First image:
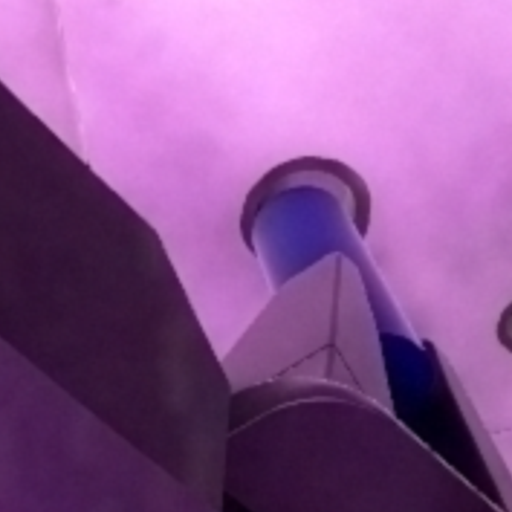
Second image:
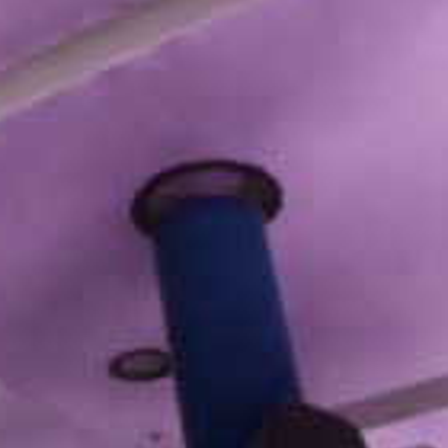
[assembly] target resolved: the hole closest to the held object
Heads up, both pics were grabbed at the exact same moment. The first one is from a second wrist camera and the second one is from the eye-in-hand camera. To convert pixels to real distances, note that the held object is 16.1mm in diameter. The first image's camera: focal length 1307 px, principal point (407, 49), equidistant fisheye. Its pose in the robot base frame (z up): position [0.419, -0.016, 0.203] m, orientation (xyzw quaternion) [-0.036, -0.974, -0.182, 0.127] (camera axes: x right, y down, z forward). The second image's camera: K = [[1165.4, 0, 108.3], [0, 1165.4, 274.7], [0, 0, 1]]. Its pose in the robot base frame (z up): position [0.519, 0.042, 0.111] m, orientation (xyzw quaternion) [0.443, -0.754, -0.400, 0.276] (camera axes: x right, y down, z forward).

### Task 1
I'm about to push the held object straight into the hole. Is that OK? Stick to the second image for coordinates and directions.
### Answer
No. Tilt the held object's tail end 3 deg to the left, pivoting on its leading end. Move the held object 1.8 mm away from the viewer. Then slide it straight in.
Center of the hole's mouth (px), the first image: (306, 217)
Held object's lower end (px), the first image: (300, 230)
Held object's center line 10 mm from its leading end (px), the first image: (313, 257)
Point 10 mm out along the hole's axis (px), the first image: (318, 245)
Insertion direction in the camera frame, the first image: [-0.26, -0.35, 0.90]
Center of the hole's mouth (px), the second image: (205, 206)
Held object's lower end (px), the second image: (206, 227)
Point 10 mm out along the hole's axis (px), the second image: (213, 265)
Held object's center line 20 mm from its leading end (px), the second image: (230, 351)
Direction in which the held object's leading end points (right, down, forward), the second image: [-0.11, -0.83, 0.54]
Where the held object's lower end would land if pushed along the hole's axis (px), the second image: (202, 199)
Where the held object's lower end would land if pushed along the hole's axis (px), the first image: (295, 216)
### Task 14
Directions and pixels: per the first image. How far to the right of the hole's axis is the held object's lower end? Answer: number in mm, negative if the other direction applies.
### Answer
-1.6
